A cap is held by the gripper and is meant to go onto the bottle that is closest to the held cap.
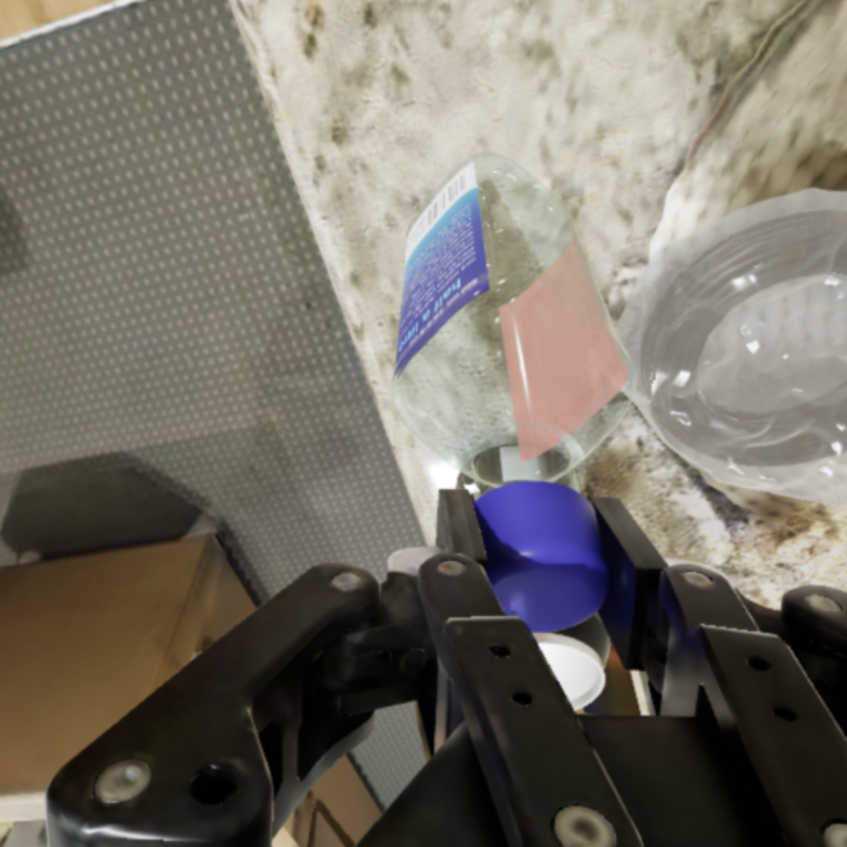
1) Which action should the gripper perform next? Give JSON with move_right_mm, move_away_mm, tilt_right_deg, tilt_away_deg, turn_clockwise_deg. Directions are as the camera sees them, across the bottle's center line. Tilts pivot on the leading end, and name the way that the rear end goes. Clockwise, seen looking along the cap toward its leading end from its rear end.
{"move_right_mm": 0.6, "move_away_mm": -0.4, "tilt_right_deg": -1, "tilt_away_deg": -3, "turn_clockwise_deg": 0}
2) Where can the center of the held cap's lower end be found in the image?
(528, 525)
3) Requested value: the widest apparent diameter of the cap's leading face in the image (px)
134
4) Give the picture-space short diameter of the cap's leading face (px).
86
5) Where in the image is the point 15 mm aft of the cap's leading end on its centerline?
(537, 580)
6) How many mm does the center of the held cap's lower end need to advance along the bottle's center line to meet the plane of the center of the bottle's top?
3.7 mm
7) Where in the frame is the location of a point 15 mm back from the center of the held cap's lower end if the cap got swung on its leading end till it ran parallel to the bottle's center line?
(535, 578)
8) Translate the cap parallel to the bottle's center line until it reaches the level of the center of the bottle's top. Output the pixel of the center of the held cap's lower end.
(526, 513)
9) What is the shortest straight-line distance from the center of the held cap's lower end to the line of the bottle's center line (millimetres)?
0.7
